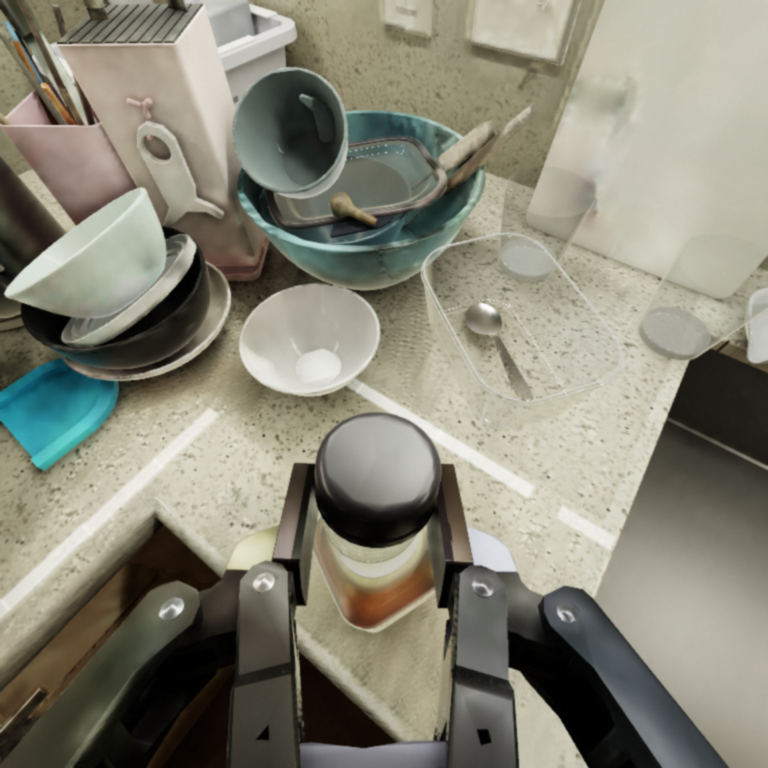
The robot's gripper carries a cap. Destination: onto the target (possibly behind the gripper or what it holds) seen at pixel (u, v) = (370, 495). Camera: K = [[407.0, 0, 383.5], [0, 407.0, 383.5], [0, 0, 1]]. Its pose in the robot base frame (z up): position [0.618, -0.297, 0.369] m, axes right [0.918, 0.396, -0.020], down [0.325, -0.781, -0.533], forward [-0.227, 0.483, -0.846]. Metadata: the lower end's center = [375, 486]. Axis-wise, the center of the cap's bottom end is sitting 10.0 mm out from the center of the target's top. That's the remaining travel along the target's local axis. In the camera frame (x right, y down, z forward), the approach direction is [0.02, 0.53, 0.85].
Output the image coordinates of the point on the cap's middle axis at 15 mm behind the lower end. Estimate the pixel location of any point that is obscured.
[378, 460]
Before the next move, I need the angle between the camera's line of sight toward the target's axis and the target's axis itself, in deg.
17°
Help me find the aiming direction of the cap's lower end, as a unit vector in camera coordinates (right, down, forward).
[-0.06, 0.70, 0.71]
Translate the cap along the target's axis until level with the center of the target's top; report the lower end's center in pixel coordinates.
[376, 495]
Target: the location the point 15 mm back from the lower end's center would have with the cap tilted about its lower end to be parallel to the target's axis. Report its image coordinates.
[373, 469]
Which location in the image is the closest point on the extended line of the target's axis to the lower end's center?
[369, 486]
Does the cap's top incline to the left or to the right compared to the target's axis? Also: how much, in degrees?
Right, 7°
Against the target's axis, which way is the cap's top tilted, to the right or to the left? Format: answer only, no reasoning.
Right
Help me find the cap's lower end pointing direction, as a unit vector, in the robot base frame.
[0.01, -0.23, -0.97]
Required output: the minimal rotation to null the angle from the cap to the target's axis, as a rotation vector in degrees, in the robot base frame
[13, 0, 0]
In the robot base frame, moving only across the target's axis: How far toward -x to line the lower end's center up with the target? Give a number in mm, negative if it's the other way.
2
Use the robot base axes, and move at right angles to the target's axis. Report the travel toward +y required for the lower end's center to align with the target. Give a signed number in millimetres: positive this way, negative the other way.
-1
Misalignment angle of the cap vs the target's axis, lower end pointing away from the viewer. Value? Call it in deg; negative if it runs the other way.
-11
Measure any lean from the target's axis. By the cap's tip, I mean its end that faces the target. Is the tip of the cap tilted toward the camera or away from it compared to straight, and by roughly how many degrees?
Toward the camera, 11°
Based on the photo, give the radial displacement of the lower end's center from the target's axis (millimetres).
2 mm
